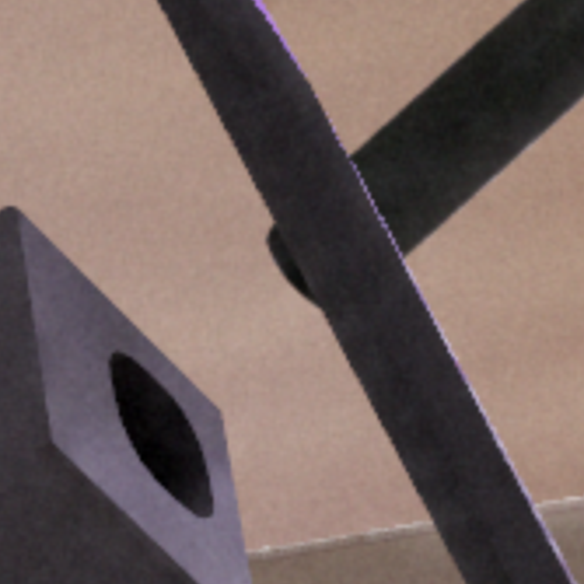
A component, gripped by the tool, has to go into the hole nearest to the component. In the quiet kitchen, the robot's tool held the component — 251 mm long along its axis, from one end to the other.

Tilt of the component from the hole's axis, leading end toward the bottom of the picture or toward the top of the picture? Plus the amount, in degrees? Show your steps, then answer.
Leading end at (294, 282)
20 mm back along its center line: (494, 102)
If it were straight, that would be at (520, 151)
The difference has a component of 55.8 px toward the top of the picture
At about 13.61 px/mm, that's 55.8 / 13.61 = 4.1 mm
Its rear end leans asin(4.1 / 20) = 12° that way, so its leading end points toward the bottom of the picture
Final answer: Down, 12°
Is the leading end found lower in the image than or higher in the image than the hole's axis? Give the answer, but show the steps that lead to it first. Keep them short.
Leading end at (294, 282), hole at (161, 435)
Gap along the axis ≈ 14.4 mm
Pushed straight in, it lands at (134, 374)
Its miss has a component of 66.3 px toward the top of the picture
Scale that way ≈ 13.37 px/mm
Offset = 66.3 / 13.37 = 5.0 mm
Final answer: Higher
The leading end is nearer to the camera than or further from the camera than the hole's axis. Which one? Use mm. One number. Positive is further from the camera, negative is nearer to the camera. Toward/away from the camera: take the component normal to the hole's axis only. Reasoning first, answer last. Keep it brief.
Leading end at (294, 282), hole at (161, 435)
Gap along the axis ≈ 14.4 mm
Pushed straight in, it lands at (134, 374)
Its miss has a component of 7.0 px further from the camera
Scale that way ≈ 4.29 px/mm
Offset = 7.0 / 4.29 = 1.6 mm
Final answer: +1.6
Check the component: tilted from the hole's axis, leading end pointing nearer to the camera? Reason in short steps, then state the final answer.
If it were straight, the component would be seen about 73° from end-on
It's seen about 82° from end-on
Its rear end leans 82 - 73 = 9° further from the camera, so its leading end points nearer to the camera
Final answer: Yes
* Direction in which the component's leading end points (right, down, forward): [-0.73, 0.65, 0.21]
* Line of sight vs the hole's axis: 71°
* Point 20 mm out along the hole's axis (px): (384, 307)
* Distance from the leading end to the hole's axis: 5.2 mm
